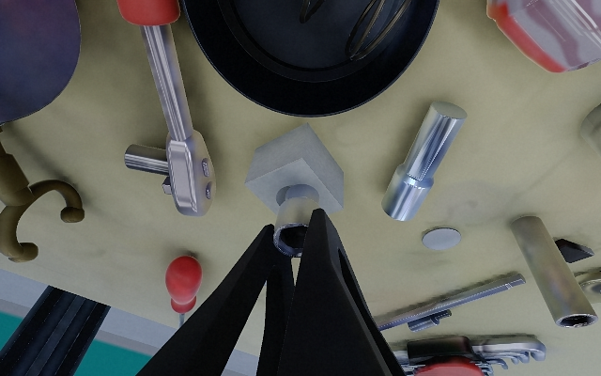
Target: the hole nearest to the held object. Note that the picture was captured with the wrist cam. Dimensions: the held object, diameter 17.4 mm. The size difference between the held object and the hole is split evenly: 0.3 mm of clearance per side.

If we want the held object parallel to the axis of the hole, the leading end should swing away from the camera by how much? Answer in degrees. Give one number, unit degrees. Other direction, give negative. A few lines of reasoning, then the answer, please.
Leading end at (302, 197)
20 mm back along its center line: (298, 231)
If it were straight, that would be at (297, 237)
The difference has a component of 5.2 px towards the camera
At about 1.61 px/mm, that's 5.2 / 1.61 = 3.2 mm
Its tail end leans asin(3.2 / 20) = 9° that way, so its leading end points away from the camera
So: -9
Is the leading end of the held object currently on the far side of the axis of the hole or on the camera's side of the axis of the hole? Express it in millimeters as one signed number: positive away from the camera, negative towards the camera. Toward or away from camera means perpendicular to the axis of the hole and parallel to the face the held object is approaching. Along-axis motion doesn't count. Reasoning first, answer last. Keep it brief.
Leading end at (302, 197), hole at (296, 200)
Gap along the axis ≈ 1.4 mm
Pushed straight in, it lands at (302, 195)
Its miss has a component of 5.8 px towards the camera
Scale that way ≈ 1.6 px/mm
Offset = 5.8 / 1.6 = 3.6 mm
So: -3.6
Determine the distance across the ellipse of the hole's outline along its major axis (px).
43
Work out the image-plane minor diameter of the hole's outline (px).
28
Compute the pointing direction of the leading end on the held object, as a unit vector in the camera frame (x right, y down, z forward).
[0.08, -0.59, 0.80]
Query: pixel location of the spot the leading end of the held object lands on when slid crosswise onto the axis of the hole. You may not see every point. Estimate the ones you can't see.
(296, 202)
